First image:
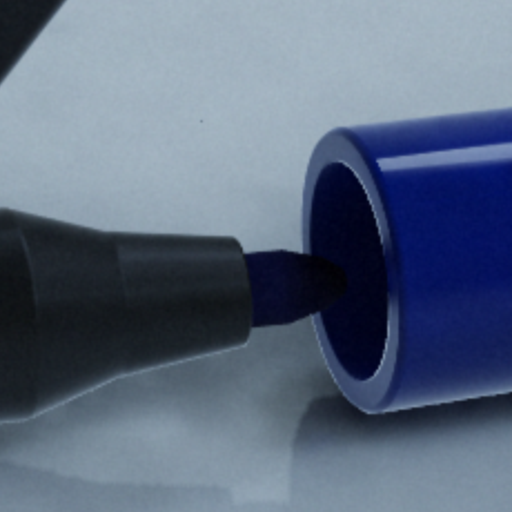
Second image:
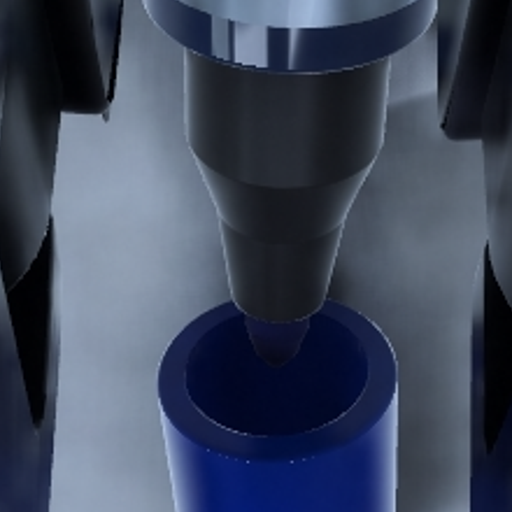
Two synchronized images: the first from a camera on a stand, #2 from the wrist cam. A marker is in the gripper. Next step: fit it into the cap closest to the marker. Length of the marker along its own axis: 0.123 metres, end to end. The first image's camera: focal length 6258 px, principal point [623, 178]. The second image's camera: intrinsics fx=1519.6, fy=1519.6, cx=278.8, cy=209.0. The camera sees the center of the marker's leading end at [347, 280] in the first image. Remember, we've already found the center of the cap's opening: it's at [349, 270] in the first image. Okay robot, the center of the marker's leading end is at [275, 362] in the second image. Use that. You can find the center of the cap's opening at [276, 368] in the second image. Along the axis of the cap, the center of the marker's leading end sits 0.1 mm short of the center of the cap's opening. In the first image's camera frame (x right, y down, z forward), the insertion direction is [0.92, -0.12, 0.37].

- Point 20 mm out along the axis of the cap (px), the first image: [38, 313]
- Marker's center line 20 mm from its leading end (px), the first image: [30, 312]
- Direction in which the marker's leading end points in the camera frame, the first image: [0.95, -0.09, 0.31]
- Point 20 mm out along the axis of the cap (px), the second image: [261, 148]
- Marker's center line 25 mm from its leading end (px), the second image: [286, 77]
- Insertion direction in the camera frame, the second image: [0.05, 0.79, 0.61]
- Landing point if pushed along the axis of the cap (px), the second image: [275, 363]
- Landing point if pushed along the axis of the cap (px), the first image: [349, 280]

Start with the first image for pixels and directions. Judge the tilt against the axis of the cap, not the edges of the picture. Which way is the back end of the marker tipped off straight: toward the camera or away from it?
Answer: The back end is tipped away from the camera.

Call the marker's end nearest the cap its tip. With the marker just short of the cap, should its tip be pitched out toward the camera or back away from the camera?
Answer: Back away from the camera

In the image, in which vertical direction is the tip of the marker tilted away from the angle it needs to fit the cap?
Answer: Down

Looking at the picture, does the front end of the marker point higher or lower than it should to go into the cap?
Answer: lower

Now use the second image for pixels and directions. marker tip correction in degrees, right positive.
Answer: 5

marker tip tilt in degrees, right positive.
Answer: -5
